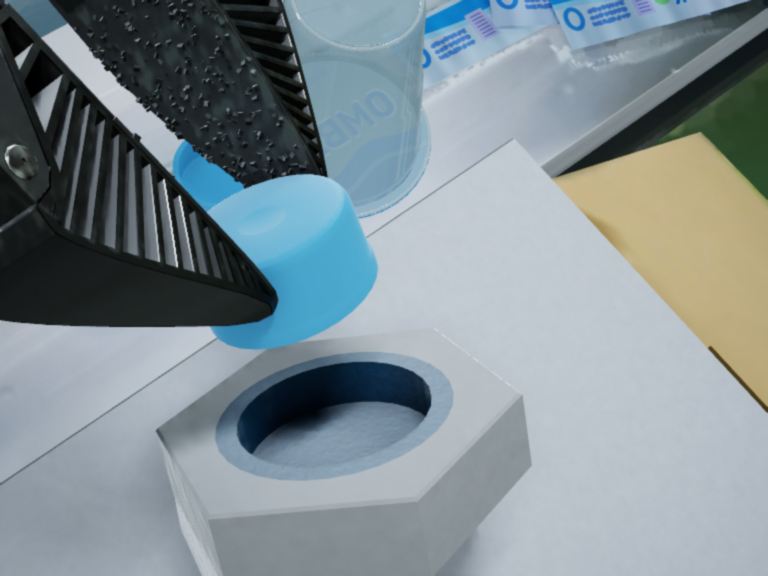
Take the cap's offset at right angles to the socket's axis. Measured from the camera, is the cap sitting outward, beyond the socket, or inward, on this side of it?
Outward
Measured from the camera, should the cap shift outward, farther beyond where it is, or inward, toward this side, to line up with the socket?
Inward
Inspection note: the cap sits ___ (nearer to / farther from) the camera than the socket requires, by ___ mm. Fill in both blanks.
Farther from, 1.1 mm
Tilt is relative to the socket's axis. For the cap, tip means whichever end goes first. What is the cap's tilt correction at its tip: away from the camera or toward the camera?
The tip needs 8.6° toward the camera.
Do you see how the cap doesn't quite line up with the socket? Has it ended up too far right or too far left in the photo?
It's ended up too far left.
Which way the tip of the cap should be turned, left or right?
It should be turned to the left.
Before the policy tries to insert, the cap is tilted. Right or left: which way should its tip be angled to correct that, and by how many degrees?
Left, 9.6 degrees
